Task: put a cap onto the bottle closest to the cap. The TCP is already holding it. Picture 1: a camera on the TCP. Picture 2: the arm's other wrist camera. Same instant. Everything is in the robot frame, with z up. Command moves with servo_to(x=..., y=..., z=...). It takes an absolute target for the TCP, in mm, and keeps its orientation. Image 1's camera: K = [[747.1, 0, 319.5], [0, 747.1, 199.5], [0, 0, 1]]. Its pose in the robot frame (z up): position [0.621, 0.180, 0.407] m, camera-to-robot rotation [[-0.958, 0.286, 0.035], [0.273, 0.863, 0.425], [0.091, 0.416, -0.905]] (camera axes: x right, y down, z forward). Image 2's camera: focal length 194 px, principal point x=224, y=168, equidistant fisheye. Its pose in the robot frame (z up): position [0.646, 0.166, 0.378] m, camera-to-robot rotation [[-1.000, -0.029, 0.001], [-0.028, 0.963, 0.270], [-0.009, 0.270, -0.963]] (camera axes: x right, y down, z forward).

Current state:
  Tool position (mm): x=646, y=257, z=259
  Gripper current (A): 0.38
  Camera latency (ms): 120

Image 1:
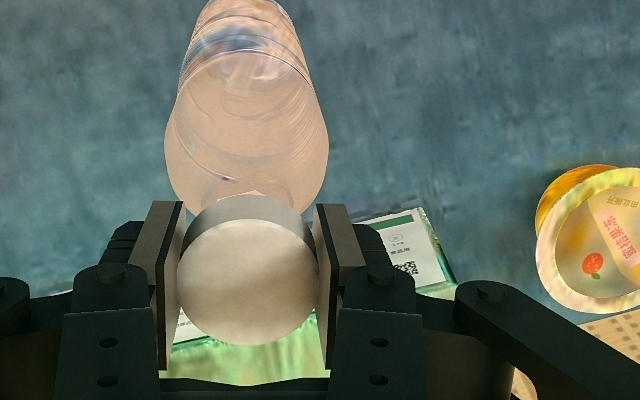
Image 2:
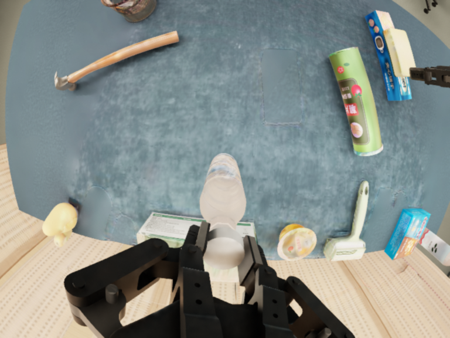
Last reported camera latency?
120 ms
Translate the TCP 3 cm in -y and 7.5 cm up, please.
servo_to(x=646, y=227, z=334)
